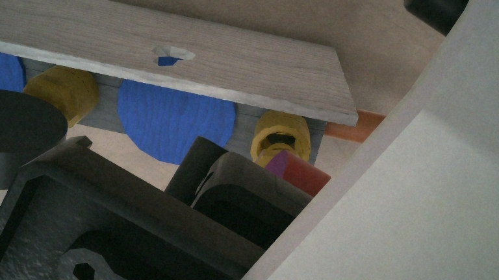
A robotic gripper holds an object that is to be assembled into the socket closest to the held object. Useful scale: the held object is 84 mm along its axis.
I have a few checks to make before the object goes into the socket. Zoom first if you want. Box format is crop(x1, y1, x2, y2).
crop(240, 100, 340, 200)
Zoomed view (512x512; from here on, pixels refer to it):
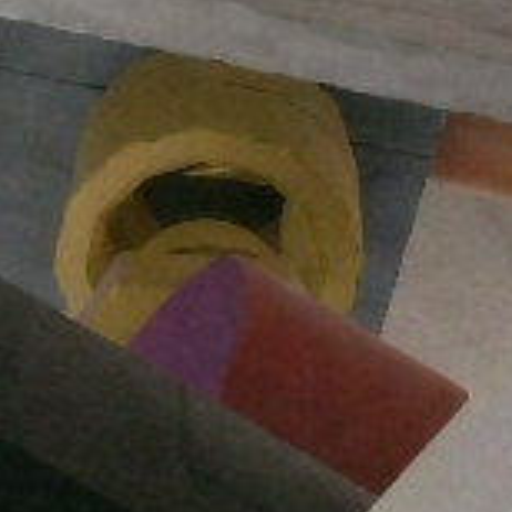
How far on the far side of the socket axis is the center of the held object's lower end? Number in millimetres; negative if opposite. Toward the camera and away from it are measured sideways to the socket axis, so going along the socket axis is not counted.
-1
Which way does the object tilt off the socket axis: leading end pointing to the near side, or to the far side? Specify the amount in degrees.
5° to the far side
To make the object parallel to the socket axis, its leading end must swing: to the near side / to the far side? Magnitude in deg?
5° to the near side
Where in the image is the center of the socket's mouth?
[206, 267]
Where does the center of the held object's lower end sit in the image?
[206, 285]
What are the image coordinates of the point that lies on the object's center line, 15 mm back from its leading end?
[201, 351]
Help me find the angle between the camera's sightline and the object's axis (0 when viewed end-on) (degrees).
23
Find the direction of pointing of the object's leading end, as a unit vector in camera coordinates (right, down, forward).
[0.10, -0.36, 0.93]
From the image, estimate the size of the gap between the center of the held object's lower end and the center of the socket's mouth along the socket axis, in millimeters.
5
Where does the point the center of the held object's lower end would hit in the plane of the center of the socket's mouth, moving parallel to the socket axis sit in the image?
[208, 262]
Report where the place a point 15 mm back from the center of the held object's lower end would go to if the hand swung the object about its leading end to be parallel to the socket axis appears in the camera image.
[201, 365]
